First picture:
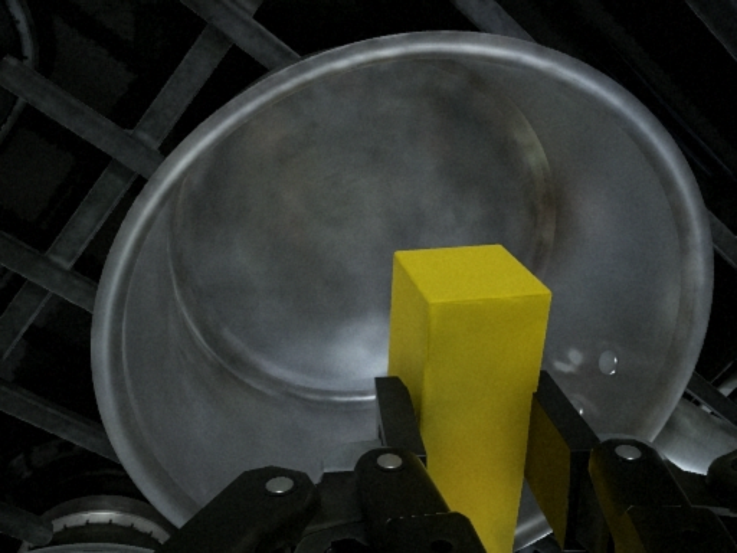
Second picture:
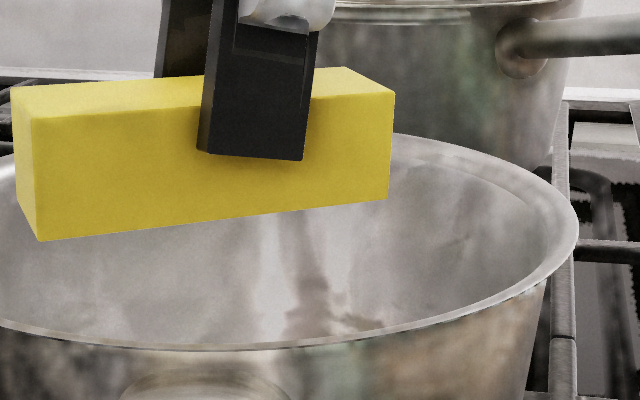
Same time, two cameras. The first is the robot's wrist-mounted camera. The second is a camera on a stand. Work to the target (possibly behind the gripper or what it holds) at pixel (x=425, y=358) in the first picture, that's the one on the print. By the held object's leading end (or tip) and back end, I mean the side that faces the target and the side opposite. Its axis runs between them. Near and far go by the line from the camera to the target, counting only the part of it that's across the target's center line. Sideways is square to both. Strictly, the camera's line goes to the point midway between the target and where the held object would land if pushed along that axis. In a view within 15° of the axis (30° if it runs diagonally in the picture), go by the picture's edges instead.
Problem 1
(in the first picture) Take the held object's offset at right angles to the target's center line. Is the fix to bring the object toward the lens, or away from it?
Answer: Toward the lens, 9.5 mm.

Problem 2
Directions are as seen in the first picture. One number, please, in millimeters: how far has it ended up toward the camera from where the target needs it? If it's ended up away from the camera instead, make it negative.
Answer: -9.5 mm
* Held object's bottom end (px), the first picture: (435, 395)
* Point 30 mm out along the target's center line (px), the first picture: (461, 434)
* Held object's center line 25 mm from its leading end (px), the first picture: (472, 458)
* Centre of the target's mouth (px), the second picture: (241, 203)
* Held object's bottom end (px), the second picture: (206, 200)
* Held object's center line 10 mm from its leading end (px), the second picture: (207, 158)
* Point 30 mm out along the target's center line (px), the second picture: (238, 77)
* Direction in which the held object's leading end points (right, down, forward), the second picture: [-0.04, 0.94, 0.35]
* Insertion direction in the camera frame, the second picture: [0.00, 0.95, 0.31]
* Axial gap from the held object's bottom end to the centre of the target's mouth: 2.7 mm
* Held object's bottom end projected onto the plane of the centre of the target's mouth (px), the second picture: (207, 211)
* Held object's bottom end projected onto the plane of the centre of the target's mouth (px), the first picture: (432, 389)
